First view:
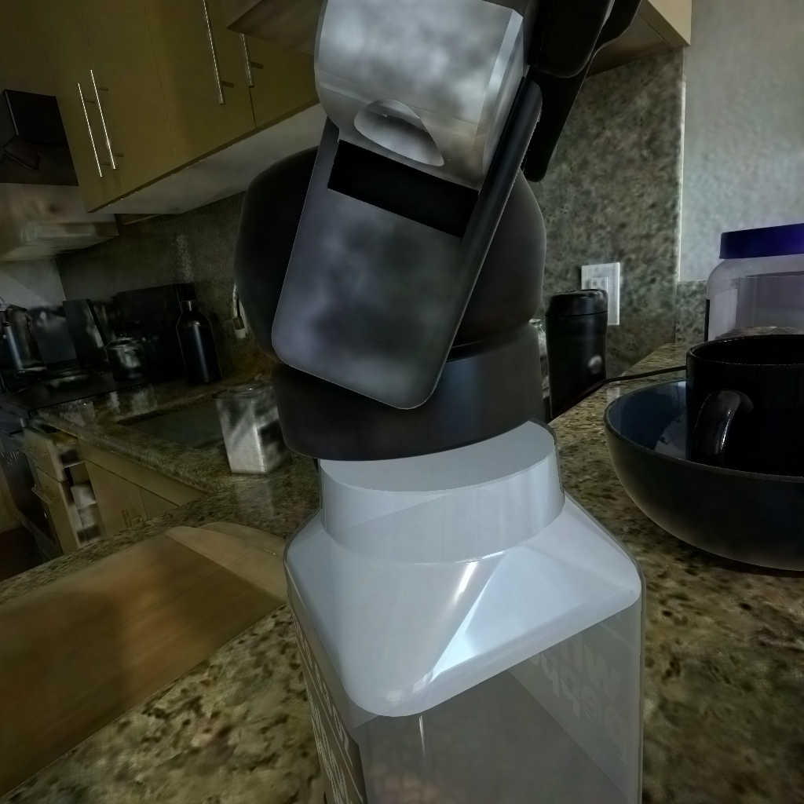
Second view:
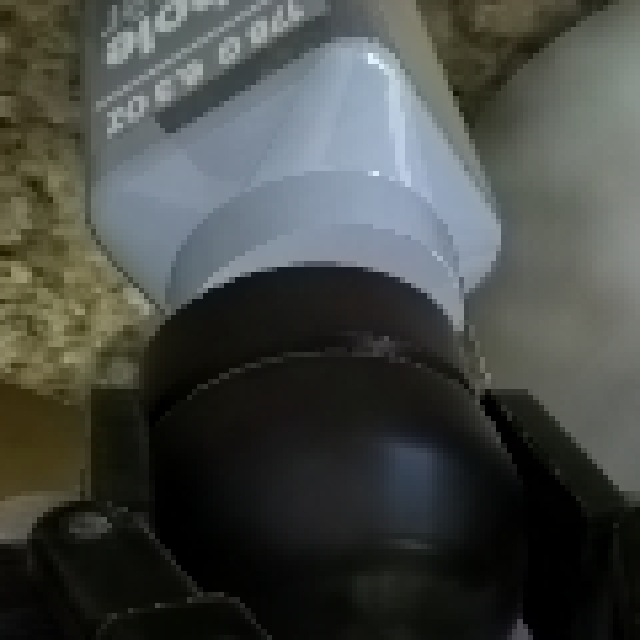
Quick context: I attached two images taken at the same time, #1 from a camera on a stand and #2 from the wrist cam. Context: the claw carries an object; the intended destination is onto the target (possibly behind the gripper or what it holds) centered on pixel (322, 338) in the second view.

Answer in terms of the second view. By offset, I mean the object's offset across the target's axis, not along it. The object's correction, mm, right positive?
4.7 mm

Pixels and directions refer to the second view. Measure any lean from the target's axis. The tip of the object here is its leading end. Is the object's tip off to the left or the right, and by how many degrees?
The right, 2°

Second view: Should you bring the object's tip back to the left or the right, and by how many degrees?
The left, 2°

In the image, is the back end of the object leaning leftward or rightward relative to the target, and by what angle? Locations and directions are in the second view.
Leftward, 2°

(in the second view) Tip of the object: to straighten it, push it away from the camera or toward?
Away

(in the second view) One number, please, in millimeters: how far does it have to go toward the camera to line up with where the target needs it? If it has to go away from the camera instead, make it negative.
+3.2 mm
